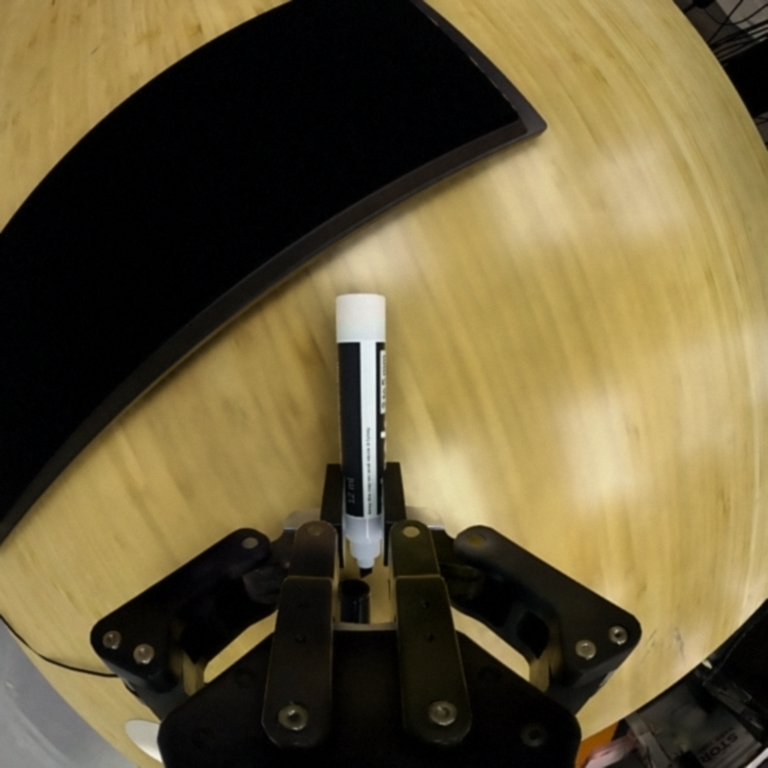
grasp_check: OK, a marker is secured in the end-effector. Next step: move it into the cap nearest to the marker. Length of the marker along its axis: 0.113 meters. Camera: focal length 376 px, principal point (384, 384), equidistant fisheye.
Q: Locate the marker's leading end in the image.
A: (364, 577)
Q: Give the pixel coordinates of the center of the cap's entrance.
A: (353, 587)
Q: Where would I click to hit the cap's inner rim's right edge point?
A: (368, 588)
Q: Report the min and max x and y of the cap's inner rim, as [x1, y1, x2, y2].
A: [338, 579, 367, 596]
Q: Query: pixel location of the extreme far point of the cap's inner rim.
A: (354, 579)
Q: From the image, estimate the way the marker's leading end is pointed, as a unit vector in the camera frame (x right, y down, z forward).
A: [0.01, 1.00, 0.09]
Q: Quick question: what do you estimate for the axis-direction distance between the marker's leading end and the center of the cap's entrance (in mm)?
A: 10.1 mm
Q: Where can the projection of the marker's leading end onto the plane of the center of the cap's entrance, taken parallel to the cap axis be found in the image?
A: (362, 595)
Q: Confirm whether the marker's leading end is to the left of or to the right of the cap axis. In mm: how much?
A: right, 4.4 mm
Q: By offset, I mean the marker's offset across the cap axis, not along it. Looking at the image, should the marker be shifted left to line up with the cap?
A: Yes
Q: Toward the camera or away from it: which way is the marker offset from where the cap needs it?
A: Toward
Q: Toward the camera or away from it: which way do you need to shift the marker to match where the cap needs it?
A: Away
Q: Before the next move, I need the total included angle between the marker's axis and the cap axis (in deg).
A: 4.9 degrees
